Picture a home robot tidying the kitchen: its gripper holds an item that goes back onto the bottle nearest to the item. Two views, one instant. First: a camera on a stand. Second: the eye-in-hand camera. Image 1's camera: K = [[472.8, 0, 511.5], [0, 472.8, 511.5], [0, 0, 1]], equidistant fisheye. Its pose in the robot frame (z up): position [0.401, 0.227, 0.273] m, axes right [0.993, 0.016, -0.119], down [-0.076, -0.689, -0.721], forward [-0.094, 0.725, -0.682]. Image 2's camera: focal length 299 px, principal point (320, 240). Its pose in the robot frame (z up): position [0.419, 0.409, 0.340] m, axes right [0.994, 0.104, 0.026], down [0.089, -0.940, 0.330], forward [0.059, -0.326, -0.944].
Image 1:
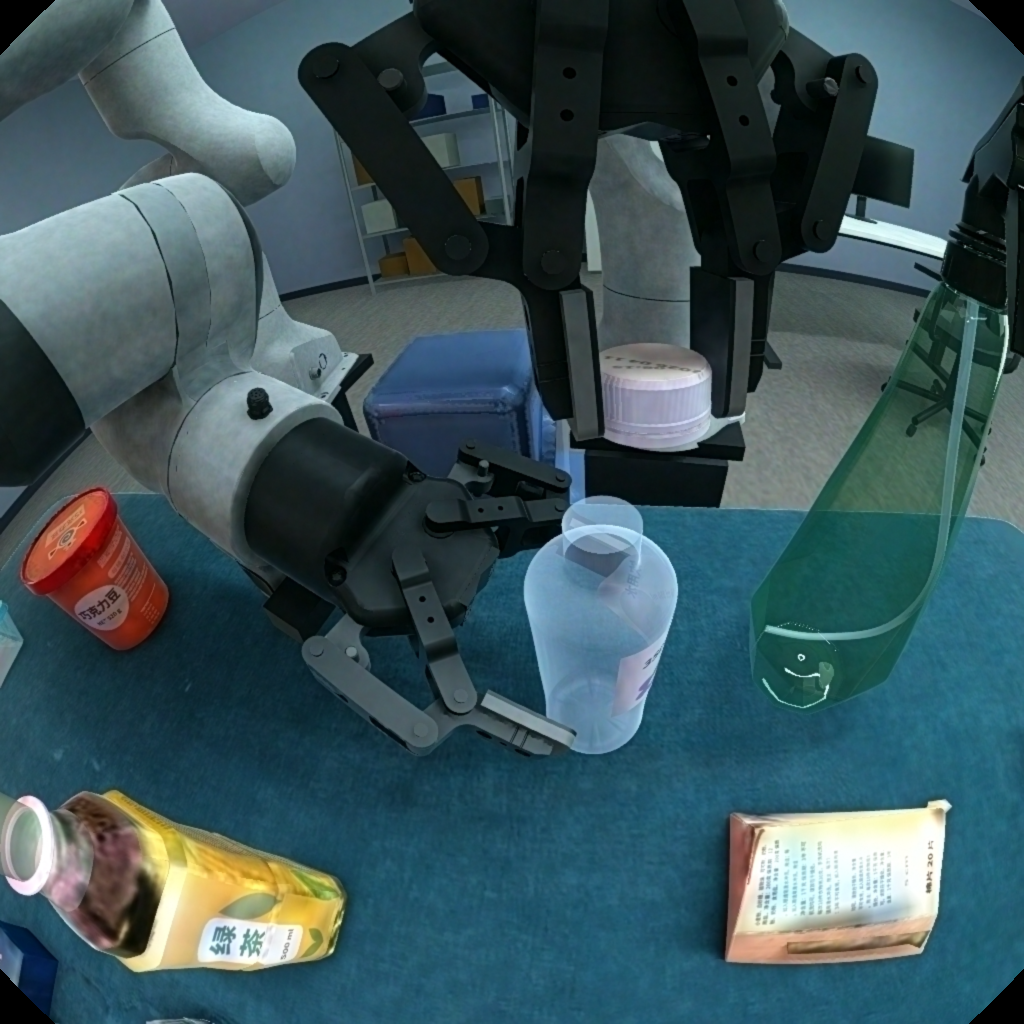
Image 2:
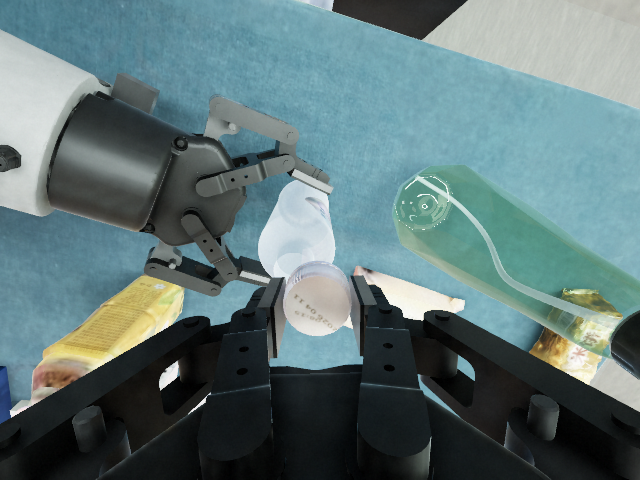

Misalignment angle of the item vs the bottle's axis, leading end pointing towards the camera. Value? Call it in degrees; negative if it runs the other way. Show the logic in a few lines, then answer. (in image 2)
Leading end at (317, 291)
10 mm back along its center line: (317, 299)
If it were straight, that would be at (318, 301)
The difference has a component of 2.2 px towards the camera
At about 1.82 px/mm, that's 2.2 / 1.82 = 1.2 mm
Its rear end leans asin(1.2 / 10) = 7° that way, so its leading end points away from the camera
Final answer: -7
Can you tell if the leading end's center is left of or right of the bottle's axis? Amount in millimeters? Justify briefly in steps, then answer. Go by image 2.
Leading end at (317, 291), bottle at (293, 271)
Gap along the axis ≈ 32.9 mm
Pushed straight on, it lands at (316, 265)
Its miss has a component of 22.6 px right
Scale that way ≈ 1.61 px/mm
Offset = 22.6 / 1.61 = 14.0 mm
Final answer: 14.0 mm right
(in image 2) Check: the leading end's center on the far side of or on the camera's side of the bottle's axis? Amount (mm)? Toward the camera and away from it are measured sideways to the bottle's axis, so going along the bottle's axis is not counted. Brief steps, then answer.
Image 2: leading end at (317, 291), bottle at (293, 271)
Image 1: leading end at (650, 418), bottle at (602, 522)
Let g be the gap along the axis, d the offset away from image 2's camera, and s the offset to the right in image 2
s ≈ 14.0 mm
In image 2 it looks 8.6 mm out along the axis: 0.43 g + 0.9 d - 0.08 s = 8.6
In image 1 it looks 28.4 mm out along the axis: 0.71 g - 0.7 d + 0.13 s = 28.4
Solving: g = 32.7 mm, d = -4.8 mm
Final answer: 4.8 mm to the camera's side
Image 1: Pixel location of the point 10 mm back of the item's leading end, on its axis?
(649, 385)
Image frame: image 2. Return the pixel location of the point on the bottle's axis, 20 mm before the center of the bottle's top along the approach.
(291, 286)
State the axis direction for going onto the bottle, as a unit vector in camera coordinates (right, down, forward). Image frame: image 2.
[-0.03, -0.33, 0.94]
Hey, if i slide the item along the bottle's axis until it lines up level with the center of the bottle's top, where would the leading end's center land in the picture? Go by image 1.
(643, 507)
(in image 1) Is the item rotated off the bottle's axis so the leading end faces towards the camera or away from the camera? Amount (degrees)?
6° towards
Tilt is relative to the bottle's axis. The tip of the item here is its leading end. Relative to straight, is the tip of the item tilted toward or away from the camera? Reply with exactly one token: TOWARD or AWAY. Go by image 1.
TOWARD
